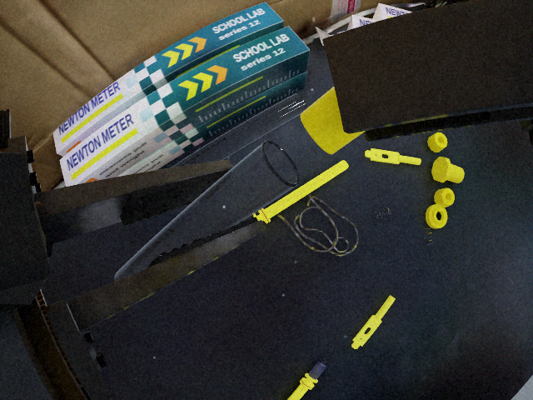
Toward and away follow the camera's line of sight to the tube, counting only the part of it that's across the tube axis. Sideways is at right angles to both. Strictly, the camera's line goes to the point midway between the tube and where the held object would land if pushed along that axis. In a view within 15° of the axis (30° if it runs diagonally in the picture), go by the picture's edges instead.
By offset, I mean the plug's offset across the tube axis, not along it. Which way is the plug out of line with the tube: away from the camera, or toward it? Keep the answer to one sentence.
It is out of line toward the camera.
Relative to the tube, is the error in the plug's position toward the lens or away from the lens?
Toward the lens
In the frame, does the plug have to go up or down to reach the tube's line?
It has to go down in the frame.
